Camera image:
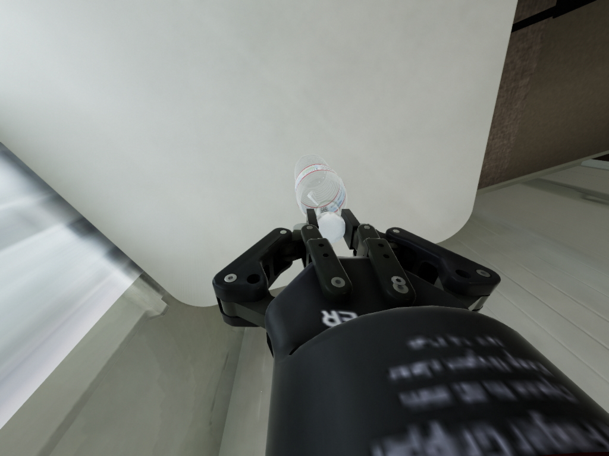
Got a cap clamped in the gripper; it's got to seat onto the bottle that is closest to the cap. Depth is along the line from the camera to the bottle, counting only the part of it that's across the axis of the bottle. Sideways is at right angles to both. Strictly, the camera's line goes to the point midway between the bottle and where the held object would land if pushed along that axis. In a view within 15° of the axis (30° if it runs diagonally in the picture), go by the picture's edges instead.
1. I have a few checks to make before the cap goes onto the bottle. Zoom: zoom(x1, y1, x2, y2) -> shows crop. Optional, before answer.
zoom(280, 180, 380, 280)
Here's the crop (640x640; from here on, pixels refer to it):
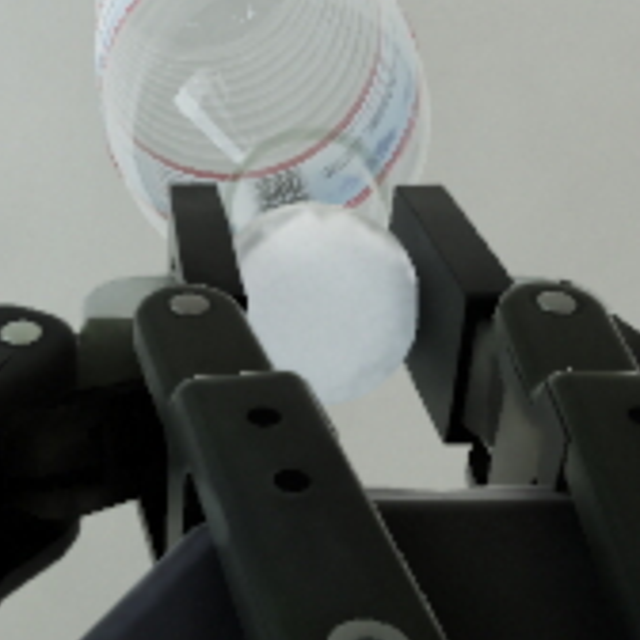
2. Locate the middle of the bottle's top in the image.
[317, 235]
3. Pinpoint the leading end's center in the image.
[306, 301]
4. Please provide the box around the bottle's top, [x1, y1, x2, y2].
[246, 170, 387, 297]
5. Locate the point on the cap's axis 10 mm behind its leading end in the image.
[320, 306]
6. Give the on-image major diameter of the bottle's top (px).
146
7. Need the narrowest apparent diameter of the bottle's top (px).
122
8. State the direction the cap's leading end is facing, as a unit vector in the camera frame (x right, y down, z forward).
[-0.06, -0.08, 0.99]
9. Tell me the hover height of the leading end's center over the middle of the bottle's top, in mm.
17
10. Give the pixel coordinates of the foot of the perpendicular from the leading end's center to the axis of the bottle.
[340, 290]
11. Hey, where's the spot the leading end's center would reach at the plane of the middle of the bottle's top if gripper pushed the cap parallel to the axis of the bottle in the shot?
[286, 245]
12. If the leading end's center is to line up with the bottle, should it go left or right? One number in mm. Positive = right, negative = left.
+5
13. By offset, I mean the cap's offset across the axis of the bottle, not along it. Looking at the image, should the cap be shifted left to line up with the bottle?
No
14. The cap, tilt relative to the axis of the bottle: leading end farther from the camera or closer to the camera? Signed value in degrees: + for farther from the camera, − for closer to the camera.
+25.1
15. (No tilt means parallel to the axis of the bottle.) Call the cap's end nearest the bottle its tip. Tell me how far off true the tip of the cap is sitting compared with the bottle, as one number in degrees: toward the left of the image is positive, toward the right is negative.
9.5°
